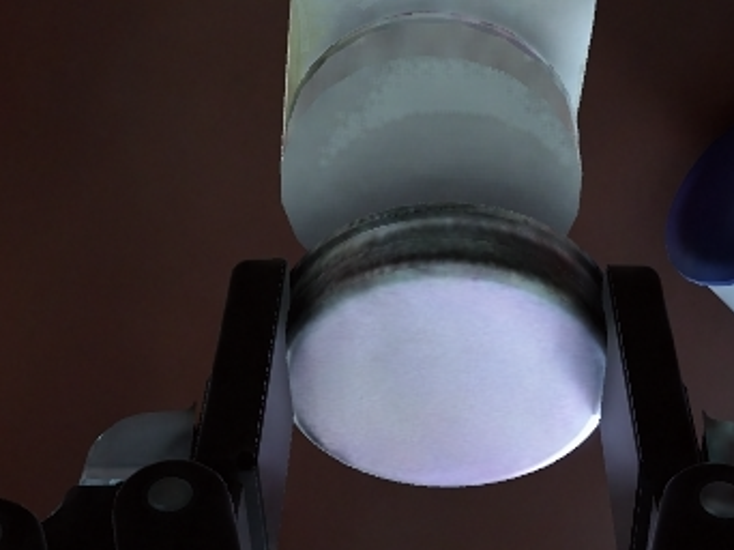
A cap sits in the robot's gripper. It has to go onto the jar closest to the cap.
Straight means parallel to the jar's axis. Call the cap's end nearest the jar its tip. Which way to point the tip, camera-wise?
Away from the camera.
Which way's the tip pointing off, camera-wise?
Toward the camera.
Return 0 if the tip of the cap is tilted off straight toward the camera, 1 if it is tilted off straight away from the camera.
0
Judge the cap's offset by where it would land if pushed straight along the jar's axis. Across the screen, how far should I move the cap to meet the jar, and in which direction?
2.4 mm to the left
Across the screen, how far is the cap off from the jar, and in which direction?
2.4 mm to the right
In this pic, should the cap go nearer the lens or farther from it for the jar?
Nearer
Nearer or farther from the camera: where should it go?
nearer
